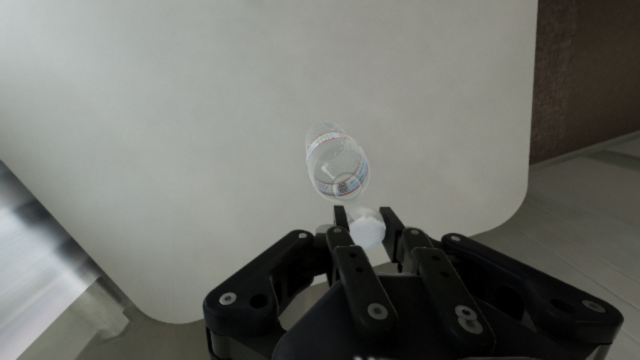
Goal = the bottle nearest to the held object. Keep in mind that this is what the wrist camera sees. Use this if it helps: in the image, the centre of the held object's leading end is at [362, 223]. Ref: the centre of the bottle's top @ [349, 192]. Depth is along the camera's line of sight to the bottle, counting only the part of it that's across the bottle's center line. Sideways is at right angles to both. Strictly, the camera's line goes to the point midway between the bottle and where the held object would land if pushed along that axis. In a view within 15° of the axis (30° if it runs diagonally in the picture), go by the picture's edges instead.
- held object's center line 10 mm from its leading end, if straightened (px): [366, 231]

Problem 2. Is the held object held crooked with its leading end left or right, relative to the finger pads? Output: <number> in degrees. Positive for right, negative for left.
-1
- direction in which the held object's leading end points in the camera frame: [0.00, -0.40, 0.92]

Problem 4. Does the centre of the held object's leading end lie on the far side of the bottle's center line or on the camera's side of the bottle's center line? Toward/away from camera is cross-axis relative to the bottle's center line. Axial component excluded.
far side

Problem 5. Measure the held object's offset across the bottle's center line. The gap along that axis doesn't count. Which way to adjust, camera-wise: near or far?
Near.
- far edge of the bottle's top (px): [354, 203]
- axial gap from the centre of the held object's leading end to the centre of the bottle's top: 34 mm
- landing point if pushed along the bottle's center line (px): [351, 200]
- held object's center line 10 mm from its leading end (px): [364, 232]
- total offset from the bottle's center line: 8 mm
